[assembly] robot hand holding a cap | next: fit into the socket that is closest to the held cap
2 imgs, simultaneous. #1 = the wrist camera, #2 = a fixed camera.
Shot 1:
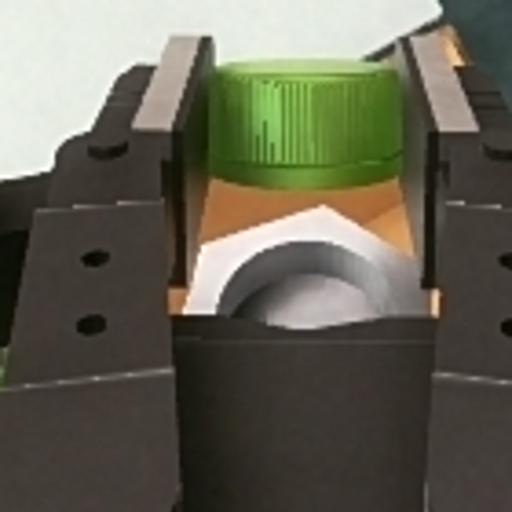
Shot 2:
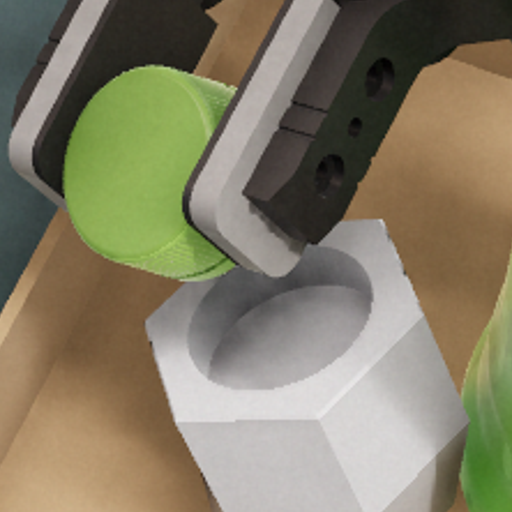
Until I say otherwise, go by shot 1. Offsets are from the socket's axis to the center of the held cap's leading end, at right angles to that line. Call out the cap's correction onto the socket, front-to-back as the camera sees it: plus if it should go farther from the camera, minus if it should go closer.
-1.9 mm
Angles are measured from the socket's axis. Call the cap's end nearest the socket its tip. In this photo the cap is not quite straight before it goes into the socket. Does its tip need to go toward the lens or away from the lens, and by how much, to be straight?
Away from the lens, 35°
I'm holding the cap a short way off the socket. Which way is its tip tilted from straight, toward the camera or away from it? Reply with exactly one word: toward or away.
toward
